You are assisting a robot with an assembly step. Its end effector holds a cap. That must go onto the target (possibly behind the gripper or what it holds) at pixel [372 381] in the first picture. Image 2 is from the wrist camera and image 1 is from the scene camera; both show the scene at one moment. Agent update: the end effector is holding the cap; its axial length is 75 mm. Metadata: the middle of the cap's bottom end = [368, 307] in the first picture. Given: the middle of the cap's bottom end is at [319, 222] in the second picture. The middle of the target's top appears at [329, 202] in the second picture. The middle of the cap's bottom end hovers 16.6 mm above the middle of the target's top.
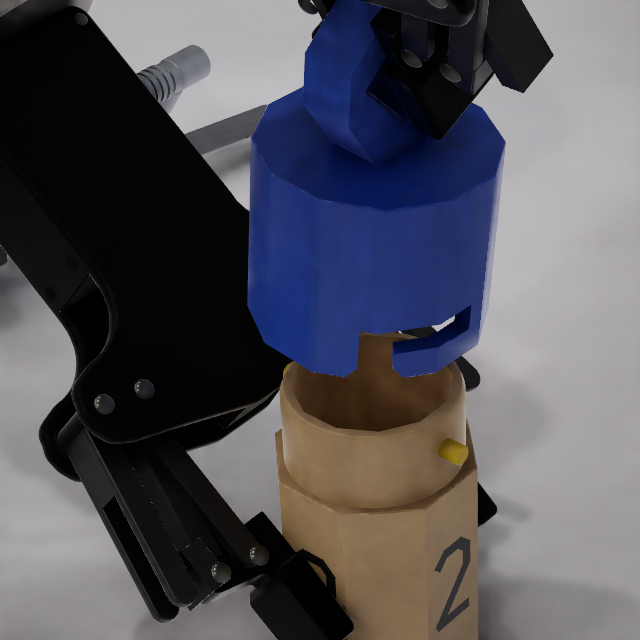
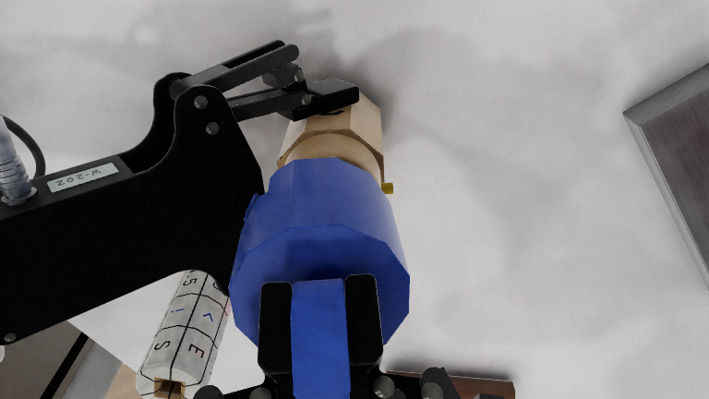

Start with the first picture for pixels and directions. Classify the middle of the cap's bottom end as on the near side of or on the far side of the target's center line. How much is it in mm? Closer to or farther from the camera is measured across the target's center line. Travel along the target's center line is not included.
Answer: 3 mm to the far side

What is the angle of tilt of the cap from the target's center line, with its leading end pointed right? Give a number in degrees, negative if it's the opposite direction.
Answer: -5

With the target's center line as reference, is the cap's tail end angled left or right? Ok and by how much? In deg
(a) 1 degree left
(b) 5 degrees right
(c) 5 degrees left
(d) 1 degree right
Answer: b

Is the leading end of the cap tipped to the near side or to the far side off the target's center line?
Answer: Far side

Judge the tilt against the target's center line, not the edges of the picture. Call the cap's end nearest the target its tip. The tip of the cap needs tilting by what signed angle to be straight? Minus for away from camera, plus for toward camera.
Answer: +2°

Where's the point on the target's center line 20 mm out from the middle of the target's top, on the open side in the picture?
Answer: [369, 303]

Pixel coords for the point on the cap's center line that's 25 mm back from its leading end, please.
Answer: [374, 207]

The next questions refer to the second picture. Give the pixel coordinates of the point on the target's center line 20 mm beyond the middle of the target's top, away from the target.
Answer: [326, 233]

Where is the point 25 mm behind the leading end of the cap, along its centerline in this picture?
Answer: [320, 266]

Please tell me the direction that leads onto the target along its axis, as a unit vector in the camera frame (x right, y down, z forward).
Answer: [0.01, -0.51, 0.86]

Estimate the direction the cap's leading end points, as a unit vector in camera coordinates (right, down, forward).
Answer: [-0.07, -0.48, 0.87]

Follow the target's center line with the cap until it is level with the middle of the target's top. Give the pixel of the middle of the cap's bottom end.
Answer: [322, 197]

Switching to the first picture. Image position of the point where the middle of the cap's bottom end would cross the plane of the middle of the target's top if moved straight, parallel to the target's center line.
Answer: [370, 372]
